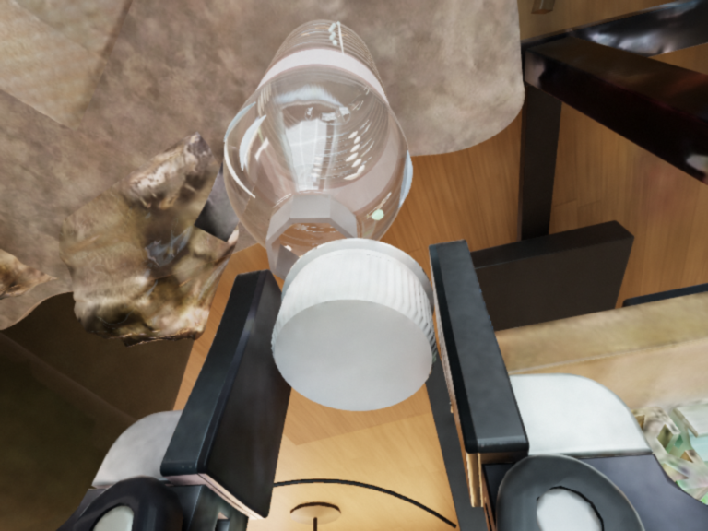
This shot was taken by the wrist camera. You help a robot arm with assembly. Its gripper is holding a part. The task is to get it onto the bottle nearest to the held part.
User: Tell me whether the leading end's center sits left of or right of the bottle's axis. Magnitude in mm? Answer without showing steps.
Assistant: Right, 10.1 mm

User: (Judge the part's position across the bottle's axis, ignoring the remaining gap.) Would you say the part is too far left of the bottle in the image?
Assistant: No

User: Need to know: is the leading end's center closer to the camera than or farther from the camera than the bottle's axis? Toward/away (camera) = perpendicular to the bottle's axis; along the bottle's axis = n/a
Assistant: Closer

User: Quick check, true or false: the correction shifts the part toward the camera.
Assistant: False

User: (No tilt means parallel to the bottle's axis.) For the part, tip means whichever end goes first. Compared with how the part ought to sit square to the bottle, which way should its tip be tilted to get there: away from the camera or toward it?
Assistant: Toward it

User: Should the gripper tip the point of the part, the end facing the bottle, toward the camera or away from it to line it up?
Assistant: Toward the camera

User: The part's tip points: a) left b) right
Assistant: b

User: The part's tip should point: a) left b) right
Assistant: a
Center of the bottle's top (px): (312, 256)
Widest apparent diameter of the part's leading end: 151 px
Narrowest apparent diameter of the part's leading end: 118 px
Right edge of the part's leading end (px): (433, 308)
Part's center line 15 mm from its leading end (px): (352, 358)
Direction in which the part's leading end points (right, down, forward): [0.06, -0.55, 0.84]
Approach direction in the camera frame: [-0.04, -0.62, 0.78]
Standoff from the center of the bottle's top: 22.1 mm
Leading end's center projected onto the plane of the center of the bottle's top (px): (353, 241)
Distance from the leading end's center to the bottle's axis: 11.2 mm
